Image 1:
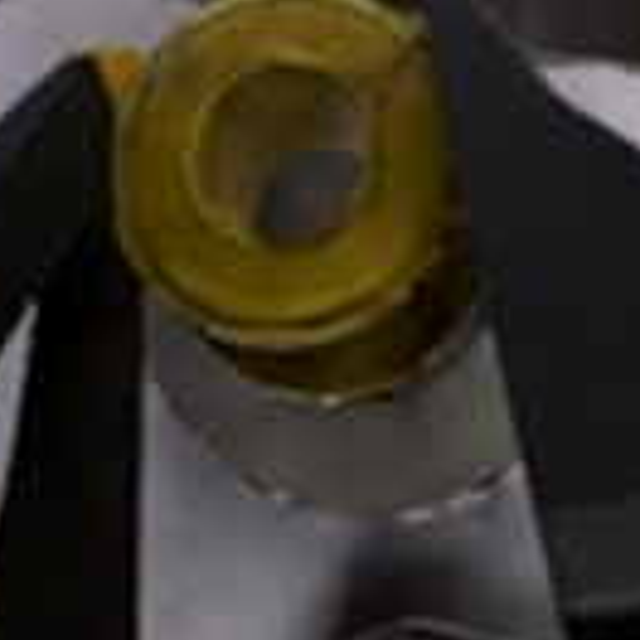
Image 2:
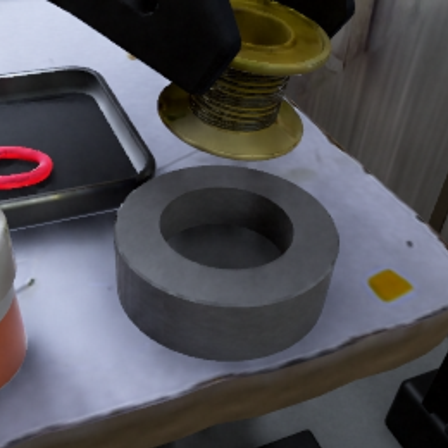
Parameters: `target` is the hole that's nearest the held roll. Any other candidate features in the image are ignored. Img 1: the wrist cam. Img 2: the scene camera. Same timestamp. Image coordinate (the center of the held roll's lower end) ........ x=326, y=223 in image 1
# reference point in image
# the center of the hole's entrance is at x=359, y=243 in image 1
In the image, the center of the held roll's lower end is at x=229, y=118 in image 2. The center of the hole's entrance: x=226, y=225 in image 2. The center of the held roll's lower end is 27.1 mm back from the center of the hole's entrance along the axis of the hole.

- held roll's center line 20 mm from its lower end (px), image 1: x=278, y=149
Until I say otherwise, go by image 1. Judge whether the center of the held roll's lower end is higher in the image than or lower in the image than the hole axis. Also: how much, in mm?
lower, 3 mm
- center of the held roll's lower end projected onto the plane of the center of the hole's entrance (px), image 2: x=220, y=218
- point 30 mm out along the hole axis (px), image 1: x=324, y=186
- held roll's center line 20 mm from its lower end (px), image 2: x=252, y=27
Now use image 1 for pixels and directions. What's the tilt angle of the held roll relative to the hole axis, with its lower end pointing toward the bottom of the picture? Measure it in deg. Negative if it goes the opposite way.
7
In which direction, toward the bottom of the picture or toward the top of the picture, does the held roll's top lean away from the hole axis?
up
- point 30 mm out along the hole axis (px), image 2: x=238, y=111
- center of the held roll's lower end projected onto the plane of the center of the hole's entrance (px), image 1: x=358, y=269
